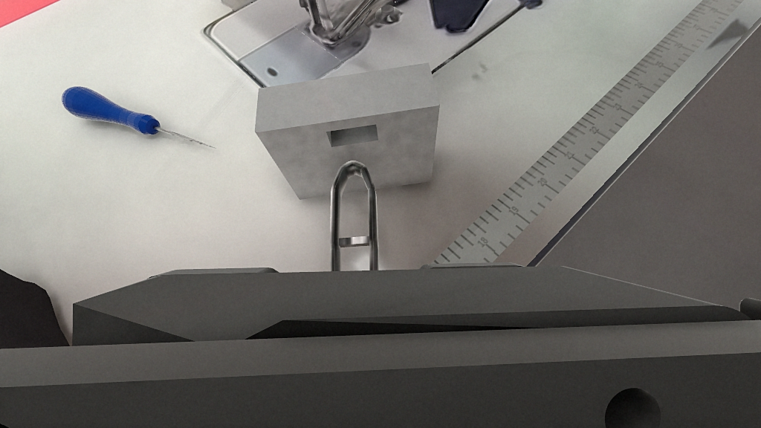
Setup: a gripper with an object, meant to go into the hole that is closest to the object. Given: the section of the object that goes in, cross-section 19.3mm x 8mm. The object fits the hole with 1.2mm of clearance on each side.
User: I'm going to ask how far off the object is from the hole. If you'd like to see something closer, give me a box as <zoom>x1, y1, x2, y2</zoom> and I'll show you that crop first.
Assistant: <zoom>240, 100, 440, 300</zoom>
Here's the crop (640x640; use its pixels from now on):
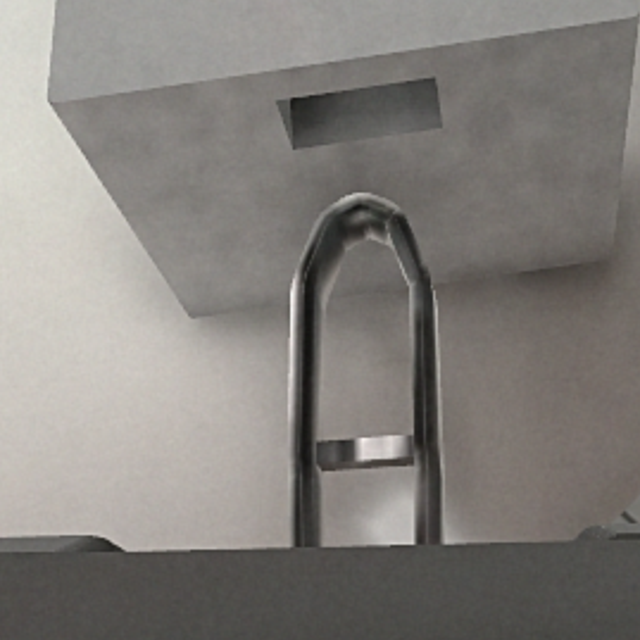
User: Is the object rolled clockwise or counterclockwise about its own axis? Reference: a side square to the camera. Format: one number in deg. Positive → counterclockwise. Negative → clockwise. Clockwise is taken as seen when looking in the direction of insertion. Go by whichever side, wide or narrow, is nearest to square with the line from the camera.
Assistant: 10
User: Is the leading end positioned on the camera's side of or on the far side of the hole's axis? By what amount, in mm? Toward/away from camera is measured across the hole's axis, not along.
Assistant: 12.1 mm to the far side
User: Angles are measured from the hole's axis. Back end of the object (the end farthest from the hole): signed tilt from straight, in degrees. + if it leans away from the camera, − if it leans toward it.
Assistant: 5°
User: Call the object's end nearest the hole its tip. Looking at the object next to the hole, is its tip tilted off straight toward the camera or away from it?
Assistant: Its tip is tilted off toward the camera.
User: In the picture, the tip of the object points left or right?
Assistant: right
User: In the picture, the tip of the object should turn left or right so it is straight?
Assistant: left
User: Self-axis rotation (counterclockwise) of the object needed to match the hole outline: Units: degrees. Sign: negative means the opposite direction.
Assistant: 0
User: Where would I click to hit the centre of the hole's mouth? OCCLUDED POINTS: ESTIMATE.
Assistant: (361, 114)
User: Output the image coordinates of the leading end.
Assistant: (365, 206)
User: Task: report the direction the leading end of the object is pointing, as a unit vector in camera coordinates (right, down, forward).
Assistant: [-0.02, -0.93, 0.38]
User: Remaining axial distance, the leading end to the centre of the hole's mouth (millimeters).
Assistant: 6.7 mm
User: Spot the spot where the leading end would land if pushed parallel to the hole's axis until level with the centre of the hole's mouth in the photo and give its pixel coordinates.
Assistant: (362, 170)
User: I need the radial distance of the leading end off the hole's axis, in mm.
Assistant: 12.1
